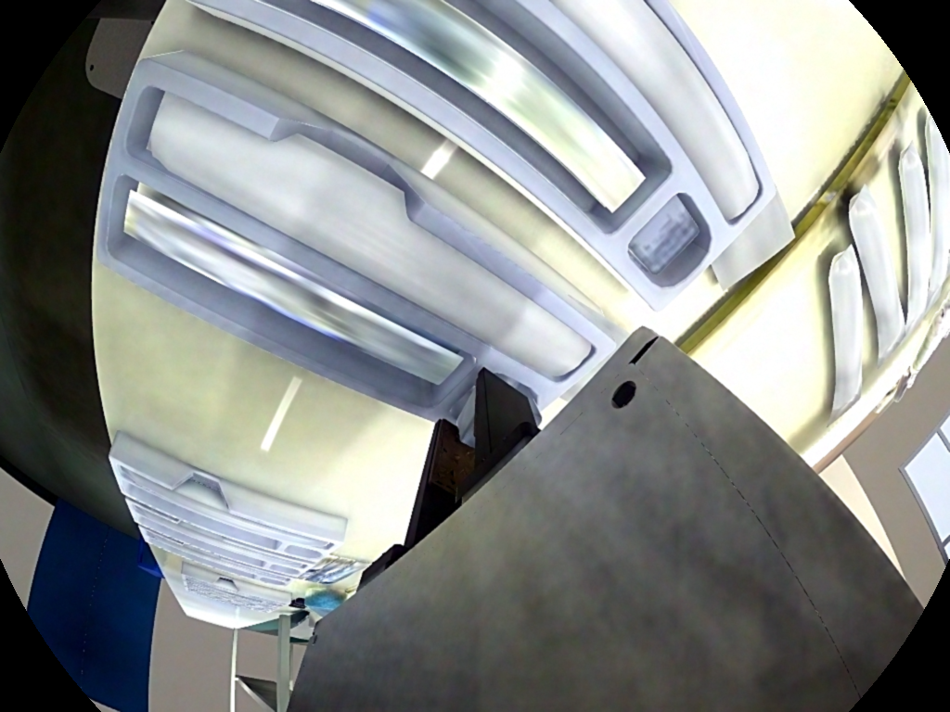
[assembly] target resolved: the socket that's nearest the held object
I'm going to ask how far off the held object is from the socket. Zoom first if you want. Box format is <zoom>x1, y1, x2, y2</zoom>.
<zoom>410, 290, 590, 470</zoom>
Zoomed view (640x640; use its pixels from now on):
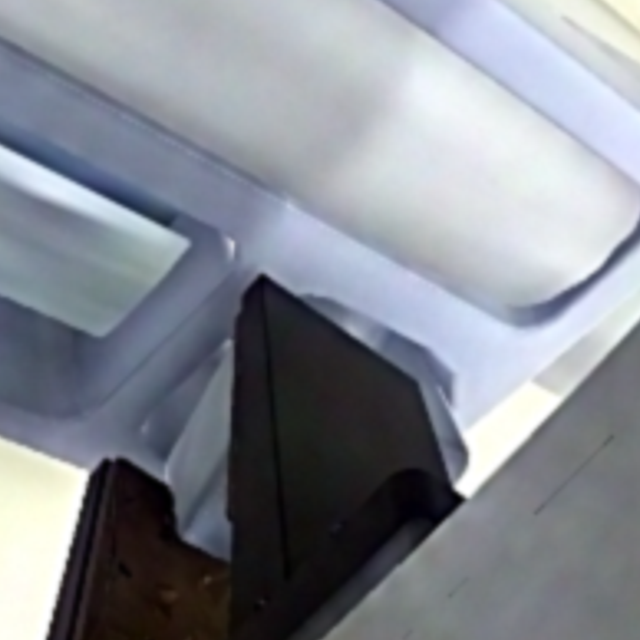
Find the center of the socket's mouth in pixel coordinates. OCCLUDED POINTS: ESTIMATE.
(301, 411)
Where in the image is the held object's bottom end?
(301, 424)
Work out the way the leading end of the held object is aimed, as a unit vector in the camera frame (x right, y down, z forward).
[-0.14, -0.49, 0.86]
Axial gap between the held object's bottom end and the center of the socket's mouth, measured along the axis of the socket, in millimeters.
4.7 mm
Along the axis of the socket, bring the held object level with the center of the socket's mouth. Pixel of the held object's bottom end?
(295, 399)
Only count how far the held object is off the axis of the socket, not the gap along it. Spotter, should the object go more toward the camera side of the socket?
No
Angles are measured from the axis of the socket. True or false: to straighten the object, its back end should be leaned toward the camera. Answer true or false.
false
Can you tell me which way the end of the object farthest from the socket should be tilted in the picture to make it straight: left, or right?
Left
